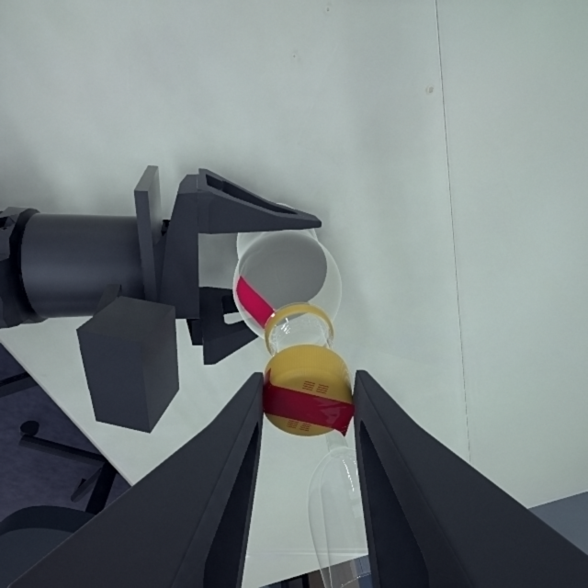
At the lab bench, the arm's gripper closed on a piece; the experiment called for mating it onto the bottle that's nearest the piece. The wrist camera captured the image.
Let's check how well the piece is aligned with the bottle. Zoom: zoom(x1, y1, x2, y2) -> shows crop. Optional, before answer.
zoom(210, 280, 390, 460)
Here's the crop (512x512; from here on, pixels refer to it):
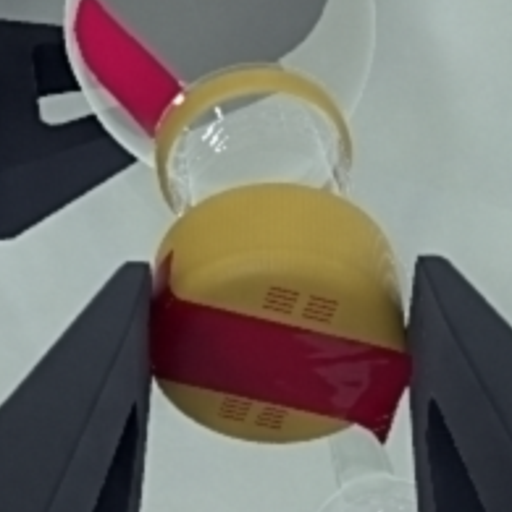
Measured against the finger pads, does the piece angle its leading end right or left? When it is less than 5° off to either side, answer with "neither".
neither
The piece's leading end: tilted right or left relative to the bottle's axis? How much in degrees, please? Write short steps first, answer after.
Leading end at (275, 280)
10 mm back along its center line: (275, 341)
If it were straight, that would be at (288, 341)
The difference has a component of 12.3 px left
At about 8.87 px/mm, that's 12.3 / 8.87 = 1.4 mm
Its back end leans asin(1.4 / 10) = 8° that way, so its leading end points right
So: right, 8°
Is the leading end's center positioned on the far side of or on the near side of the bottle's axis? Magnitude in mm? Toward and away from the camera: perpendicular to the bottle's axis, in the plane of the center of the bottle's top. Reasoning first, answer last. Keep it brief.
Leading end at (275, 280), bottle at (268, 214)
Gap along the axis ≈ 23.4 mm
Pushed straight on, it lands at (250, 167)
Its miss has a component of 49.5 px to the near side
Scale that way ≈ 5.49 px/mm
Offset = 49.5 / 5.49 = 9.0 mm
So: near side, 9.0 mm
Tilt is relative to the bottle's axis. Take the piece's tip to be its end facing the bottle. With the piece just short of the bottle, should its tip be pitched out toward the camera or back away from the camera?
Out toward the camera
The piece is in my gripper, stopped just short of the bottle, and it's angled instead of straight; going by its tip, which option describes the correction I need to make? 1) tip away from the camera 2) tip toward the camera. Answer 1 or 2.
2
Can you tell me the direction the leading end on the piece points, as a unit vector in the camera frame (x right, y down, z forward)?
[0.02, -0.48, 0.88]
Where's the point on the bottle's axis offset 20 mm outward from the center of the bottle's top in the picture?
(290, 311)
